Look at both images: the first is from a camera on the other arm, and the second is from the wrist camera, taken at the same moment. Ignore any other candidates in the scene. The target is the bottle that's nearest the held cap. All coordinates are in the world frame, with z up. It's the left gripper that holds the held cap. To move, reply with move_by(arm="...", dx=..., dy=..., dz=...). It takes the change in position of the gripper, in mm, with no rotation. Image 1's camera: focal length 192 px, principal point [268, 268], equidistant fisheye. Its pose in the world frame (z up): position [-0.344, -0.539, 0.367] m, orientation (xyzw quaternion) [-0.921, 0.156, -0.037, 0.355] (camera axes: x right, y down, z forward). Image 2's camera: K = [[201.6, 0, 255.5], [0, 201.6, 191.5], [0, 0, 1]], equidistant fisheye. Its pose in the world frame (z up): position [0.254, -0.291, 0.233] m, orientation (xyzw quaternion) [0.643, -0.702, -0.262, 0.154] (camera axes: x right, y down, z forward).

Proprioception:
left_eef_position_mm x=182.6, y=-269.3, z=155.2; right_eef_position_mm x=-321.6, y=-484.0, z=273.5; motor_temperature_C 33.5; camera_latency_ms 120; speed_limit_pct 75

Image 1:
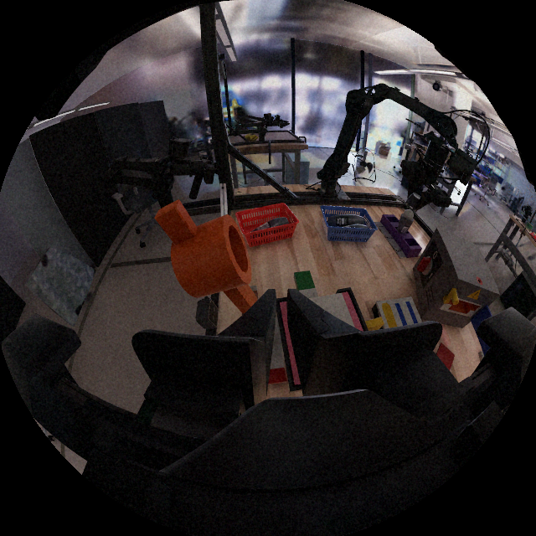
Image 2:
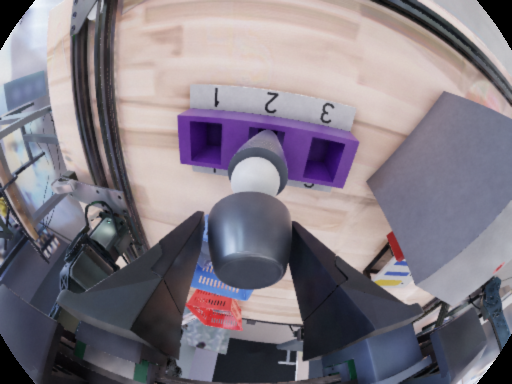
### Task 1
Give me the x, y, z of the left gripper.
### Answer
x=182.6, y=-269.3, z=155.2
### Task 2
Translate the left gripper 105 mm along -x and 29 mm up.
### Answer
move_by(arm="left", dx=-105.0, dy=0.0, dz=29.0)
